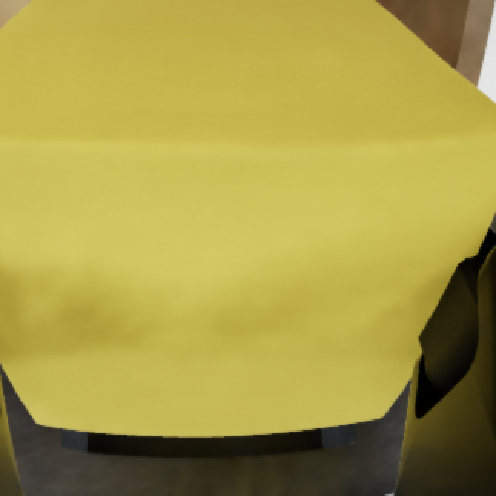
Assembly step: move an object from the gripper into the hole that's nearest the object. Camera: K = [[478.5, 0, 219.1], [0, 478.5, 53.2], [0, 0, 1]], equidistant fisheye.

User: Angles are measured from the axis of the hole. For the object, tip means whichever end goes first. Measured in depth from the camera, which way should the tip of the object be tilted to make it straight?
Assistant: Away from the camera
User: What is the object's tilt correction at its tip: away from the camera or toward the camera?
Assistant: The tip needs 16° away from the camera.
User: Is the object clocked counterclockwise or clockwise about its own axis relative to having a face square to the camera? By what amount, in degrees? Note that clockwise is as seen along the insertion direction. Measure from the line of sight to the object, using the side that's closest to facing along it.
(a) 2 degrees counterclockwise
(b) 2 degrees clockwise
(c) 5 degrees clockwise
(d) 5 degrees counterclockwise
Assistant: a
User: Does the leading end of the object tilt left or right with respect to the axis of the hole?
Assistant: Right
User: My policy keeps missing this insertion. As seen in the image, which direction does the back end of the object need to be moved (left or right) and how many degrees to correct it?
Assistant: Right, 3 degrees
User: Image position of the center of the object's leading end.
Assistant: (205, 305)
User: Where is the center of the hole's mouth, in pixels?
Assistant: (206, 324)
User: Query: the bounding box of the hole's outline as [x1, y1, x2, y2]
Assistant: [58, 208, 358, 449]
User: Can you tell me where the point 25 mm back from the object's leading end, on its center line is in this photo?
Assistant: (206, 218)
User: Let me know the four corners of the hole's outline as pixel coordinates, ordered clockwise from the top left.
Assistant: (87, 208), (317, 209), (358, 443), (58, 449)
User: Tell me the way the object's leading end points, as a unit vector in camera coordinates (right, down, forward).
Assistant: [-0.02, 0.92, 0.38]
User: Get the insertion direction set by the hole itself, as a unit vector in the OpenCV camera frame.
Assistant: [-0.06, 0.78, 0.62]
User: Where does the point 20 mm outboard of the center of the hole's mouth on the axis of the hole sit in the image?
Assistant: (209, 291)
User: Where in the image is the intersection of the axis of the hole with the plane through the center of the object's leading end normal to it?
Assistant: (208, 306)
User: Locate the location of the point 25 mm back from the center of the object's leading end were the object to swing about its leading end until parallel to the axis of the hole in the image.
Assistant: (211, 251)
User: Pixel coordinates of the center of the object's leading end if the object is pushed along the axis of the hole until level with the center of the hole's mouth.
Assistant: (204, 323)
